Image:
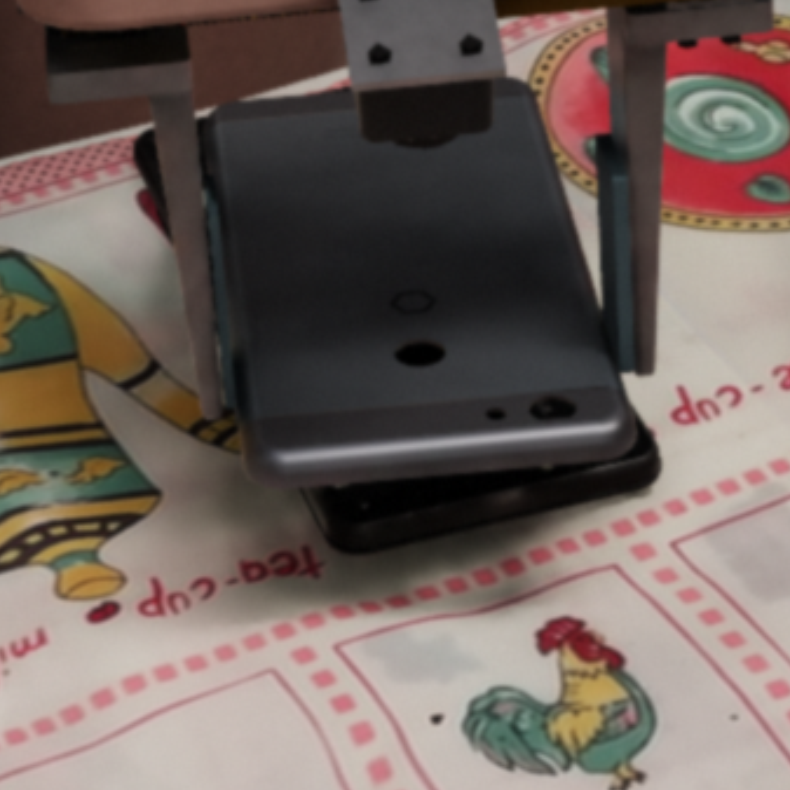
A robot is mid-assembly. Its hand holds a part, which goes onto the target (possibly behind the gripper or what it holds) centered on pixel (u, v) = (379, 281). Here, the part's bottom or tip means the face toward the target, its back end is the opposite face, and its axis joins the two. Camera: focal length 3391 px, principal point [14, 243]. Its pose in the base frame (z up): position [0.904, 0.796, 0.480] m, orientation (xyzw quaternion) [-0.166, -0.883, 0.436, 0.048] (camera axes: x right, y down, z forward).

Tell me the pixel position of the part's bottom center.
[401, 275]
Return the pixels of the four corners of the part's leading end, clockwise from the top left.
[200, 123], [532, 92], [643, 458], [244, 493]
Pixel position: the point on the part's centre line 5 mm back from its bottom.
[400, 254]
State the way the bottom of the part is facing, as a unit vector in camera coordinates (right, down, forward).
[0.10, 0.86, 0.50]
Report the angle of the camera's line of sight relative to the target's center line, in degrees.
51.2
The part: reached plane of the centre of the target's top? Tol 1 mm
No
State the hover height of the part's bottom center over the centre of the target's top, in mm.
22.6
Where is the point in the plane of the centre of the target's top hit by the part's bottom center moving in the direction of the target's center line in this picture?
[400, 357]
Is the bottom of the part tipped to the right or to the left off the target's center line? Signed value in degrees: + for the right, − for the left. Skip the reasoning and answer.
3.1
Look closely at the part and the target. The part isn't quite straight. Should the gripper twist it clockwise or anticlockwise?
anticlockwise
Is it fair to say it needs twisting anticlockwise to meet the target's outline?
Yes
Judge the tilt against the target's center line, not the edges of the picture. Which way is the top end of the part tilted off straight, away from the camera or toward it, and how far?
Away from the camera, 7.6 degrees
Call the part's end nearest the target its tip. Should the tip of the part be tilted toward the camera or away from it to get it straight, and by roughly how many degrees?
Away from the camera, 7.6°
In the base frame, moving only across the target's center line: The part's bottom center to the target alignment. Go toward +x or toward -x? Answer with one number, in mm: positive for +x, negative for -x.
-6.7
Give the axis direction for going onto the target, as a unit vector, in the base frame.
[0.00, 0.00, -1.00]
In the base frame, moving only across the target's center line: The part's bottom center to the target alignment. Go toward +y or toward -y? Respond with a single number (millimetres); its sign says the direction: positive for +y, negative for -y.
-25.3
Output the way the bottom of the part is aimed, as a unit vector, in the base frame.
[0.01, 0.14, -0.99]
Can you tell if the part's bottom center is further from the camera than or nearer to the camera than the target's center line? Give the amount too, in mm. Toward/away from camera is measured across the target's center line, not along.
25.7 mm nearer
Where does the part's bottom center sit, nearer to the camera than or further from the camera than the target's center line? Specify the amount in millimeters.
25.7 mm nearer
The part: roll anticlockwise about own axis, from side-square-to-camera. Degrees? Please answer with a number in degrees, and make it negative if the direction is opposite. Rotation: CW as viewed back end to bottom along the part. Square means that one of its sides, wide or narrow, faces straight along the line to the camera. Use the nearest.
4.6
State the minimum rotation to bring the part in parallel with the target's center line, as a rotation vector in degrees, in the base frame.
[-8, 0, 0]
